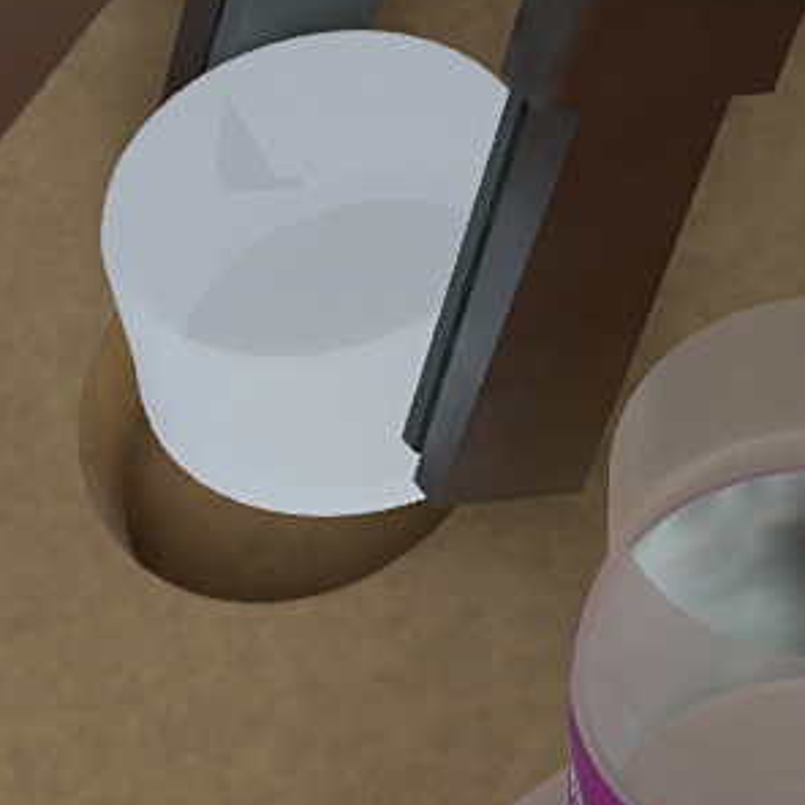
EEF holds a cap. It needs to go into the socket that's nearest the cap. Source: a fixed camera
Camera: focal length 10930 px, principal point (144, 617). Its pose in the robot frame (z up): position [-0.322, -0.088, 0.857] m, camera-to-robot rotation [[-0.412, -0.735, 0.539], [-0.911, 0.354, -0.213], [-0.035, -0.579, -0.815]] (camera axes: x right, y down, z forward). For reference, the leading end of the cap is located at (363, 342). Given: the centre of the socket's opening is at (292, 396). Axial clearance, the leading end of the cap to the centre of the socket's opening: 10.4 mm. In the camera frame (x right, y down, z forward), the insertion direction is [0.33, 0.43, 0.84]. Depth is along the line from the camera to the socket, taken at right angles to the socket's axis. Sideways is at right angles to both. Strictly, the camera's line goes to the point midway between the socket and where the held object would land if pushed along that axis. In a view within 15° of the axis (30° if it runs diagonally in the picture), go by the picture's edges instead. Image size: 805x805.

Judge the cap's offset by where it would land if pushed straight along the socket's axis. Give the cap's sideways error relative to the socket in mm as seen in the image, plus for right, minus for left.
+7.9 mm
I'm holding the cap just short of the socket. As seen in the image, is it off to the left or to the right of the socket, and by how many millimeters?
To the right, 7.9 mm
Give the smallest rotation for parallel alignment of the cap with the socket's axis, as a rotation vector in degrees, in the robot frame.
[-12, -9, 3]
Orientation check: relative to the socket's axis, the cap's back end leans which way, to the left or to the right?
Right
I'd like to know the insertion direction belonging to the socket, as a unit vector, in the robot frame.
[0.00, -0.33, -0.94]
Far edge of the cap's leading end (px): (258, 210)
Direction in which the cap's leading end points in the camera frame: [0.21, 0.64, 0.73]
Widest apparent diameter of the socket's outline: 457 px
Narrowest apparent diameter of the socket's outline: 380 px
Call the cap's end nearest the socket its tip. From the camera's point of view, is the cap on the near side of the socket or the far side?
The near side.
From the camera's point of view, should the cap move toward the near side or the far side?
Toward the far side.
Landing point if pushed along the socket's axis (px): (400, 394)
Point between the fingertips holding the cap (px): (363, 316)
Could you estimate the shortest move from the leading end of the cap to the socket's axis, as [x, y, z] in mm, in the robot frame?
[5.9, 7.9, -2.8]
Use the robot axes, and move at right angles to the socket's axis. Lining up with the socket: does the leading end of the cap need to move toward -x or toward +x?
+x
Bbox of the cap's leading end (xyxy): [141, 173, 586, 515]
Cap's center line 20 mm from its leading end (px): (317, 190)
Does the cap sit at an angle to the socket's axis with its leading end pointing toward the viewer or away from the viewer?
Toward
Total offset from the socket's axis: 10.2 mm
